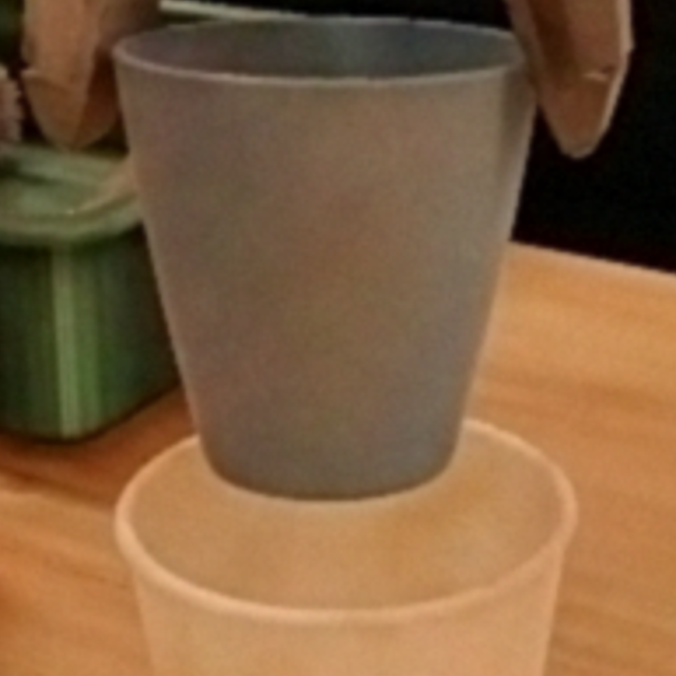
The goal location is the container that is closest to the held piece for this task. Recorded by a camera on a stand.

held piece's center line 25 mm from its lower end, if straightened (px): (327, 343)
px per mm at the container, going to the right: 5.2

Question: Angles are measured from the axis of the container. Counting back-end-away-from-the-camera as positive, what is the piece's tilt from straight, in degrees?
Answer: 5.7 degrees

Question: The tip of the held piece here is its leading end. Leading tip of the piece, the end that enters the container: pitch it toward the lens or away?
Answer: Away
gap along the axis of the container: 5 mm
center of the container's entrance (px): (347, 498)

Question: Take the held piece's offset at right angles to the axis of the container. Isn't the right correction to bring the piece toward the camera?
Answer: Yes

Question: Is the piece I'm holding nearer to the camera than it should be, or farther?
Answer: It's farther than it should be.
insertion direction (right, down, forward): [0.00, 0.95, 0.31]

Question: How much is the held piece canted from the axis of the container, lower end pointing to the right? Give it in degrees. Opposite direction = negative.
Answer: -0.8
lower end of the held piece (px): (329, 461)

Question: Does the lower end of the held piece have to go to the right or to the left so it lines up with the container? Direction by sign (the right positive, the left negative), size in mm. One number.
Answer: 3

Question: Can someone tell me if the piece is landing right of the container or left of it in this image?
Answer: It's landing left of it.
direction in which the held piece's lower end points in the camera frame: [-0.01, 0.98, 0.21]
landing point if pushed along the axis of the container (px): (329, 482)
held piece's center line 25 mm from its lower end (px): (329, 339)
